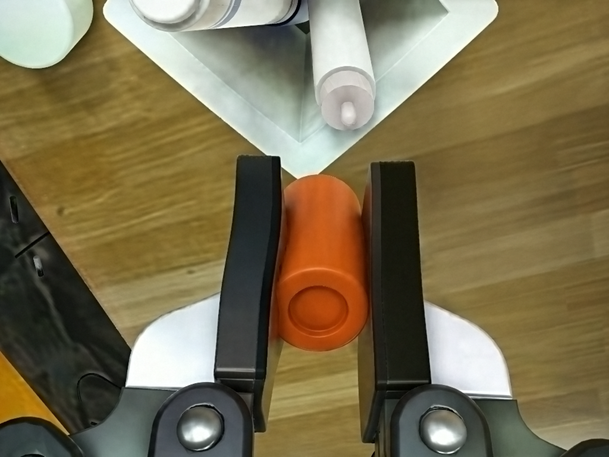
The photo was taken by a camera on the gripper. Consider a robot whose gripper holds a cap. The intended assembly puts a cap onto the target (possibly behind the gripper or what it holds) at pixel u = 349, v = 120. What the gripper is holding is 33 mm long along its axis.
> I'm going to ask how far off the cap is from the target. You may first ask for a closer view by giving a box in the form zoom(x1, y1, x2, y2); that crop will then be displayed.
zoom(130, 30, 490, 390)
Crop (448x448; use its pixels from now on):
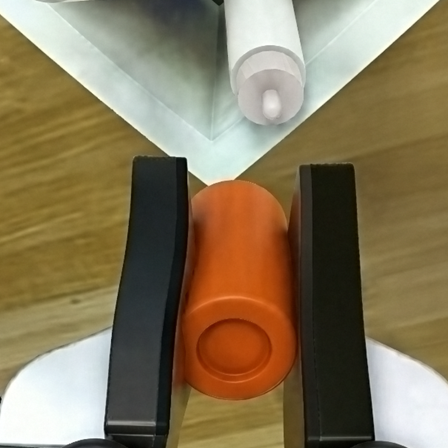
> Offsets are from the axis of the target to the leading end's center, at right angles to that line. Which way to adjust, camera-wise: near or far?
Near.
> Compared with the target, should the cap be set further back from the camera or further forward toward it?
Further forward
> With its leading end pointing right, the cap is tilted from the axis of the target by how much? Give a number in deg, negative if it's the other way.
-1.0
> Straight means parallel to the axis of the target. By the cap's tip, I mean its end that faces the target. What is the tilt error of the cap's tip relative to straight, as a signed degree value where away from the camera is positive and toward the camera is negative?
+9.0°
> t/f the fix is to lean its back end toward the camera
false
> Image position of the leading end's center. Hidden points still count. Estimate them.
(233, 228)
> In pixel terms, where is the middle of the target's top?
(272, 113)
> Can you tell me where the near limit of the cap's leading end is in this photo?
(232, 179)
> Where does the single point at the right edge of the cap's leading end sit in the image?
(286, 227)
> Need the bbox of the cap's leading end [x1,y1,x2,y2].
[181, 179, 286, 274]
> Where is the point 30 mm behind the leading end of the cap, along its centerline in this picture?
(233, 337)
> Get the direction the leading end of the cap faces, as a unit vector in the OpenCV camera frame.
[0.02, -0.45, 0.89]
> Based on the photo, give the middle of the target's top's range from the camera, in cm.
14.8 cm
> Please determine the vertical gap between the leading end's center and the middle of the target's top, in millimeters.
30 mm
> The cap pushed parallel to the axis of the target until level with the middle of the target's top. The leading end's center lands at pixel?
(236, 133)
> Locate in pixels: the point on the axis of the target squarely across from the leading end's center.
(277, 206)
